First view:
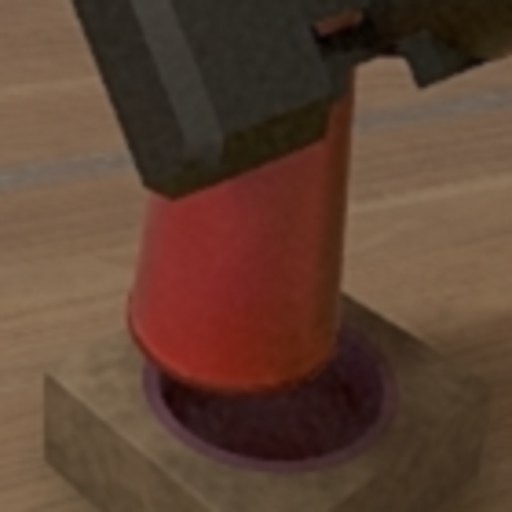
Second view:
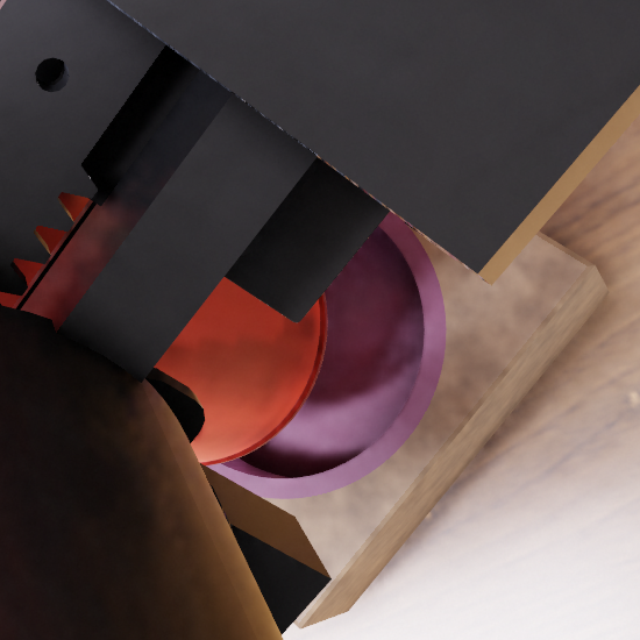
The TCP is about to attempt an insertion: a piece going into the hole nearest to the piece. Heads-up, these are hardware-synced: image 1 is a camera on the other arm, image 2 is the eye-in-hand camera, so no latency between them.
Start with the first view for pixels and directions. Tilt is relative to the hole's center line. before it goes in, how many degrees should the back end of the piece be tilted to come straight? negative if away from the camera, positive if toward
-4°
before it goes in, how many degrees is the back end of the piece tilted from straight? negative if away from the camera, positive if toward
+4°
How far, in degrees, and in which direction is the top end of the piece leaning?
2° to the right
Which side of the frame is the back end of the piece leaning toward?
Right
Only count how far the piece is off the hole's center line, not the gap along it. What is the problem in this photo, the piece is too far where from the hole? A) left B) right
A
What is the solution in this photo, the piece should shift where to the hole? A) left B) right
B
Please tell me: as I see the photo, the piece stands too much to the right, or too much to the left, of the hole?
Too much to the left
